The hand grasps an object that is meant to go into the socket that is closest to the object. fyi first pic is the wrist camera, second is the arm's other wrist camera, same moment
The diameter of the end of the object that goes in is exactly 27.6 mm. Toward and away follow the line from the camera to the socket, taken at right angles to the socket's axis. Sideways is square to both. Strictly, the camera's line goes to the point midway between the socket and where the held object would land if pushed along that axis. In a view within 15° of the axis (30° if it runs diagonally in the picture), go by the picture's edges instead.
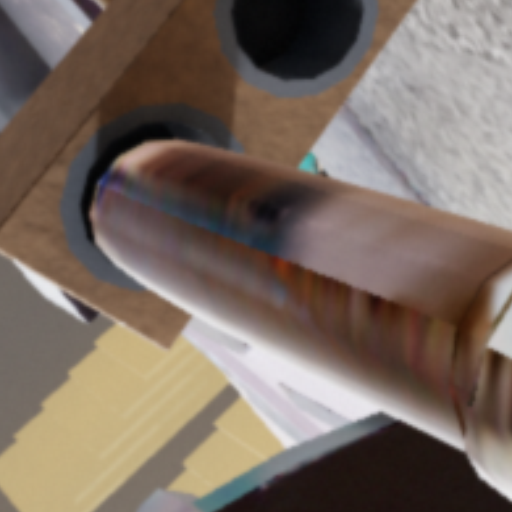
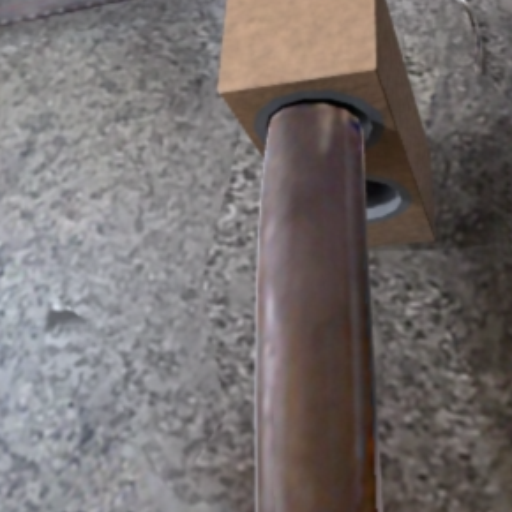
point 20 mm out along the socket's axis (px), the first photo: (200, 213)
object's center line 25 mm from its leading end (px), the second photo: (314, 210)
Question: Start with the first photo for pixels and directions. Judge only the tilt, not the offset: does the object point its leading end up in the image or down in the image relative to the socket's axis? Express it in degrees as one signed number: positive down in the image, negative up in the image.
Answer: 0
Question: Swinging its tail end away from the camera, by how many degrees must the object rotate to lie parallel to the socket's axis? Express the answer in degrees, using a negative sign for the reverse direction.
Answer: 0
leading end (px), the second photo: (315, 127)
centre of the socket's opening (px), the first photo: (160, 196)
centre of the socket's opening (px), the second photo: (318, 128)
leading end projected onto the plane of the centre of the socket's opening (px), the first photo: (157, 204)
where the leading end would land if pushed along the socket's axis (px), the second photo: (315, 125)
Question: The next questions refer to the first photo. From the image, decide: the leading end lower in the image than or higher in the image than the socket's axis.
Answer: lower
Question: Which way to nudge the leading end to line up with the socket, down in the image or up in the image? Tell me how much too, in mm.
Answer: 2 mm up
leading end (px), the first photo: (158, 205)
